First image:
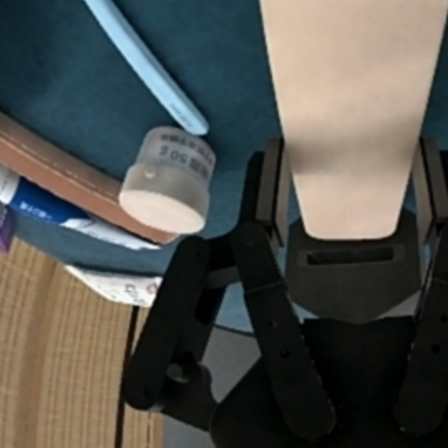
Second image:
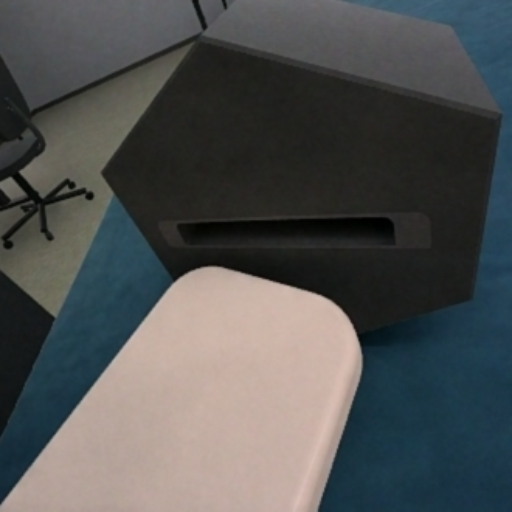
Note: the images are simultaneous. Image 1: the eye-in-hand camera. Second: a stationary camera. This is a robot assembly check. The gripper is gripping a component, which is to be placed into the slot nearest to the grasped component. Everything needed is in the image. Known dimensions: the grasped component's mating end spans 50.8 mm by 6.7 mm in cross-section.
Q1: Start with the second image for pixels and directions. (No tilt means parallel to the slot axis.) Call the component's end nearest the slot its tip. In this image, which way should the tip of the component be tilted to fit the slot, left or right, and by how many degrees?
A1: Left, 15 degrees
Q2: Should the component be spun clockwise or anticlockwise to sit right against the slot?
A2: clockwise
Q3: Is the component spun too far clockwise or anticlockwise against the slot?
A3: anticlockwise
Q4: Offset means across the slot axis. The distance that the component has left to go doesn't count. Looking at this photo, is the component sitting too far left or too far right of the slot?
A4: It's sitting too far right.
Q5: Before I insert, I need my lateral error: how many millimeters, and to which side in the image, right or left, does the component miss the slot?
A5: 2.1 mm, right
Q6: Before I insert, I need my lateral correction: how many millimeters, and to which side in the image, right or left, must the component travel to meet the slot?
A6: 2.1 mm, left
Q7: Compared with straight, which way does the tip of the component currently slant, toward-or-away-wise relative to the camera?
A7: Toward the camera
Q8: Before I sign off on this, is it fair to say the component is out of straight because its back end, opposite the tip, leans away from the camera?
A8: Yes
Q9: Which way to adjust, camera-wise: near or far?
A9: Near.
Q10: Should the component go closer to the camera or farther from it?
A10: Closer
